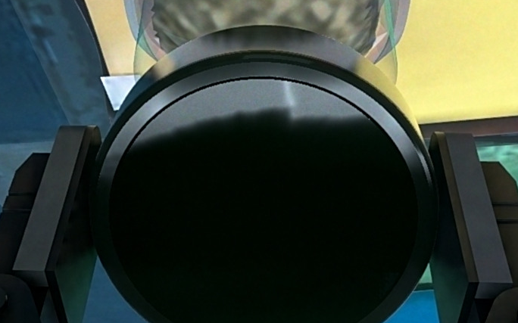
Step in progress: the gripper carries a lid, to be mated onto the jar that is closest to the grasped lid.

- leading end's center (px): (264, 179)
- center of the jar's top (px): (264, 46)
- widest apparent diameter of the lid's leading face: 320 px
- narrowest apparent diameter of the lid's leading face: 288 px
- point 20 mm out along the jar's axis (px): (263, 109)
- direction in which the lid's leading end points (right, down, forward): [0.05, -0.37, 0.93]
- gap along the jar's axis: 3.96 cm
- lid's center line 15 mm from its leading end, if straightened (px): (263, 242)
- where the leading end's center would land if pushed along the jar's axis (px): (266, 45)
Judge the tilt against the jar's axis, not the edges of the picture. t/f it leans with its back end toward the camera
true
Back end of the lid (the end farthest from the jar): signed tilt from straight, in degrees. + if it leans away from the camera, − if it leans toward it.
-27.3°
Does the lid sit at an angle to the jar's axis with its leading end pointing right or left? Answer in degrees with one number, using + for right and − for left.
0.9
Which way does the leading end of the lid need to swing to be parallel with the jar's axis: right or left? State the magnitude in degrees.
left, 0.9 deg
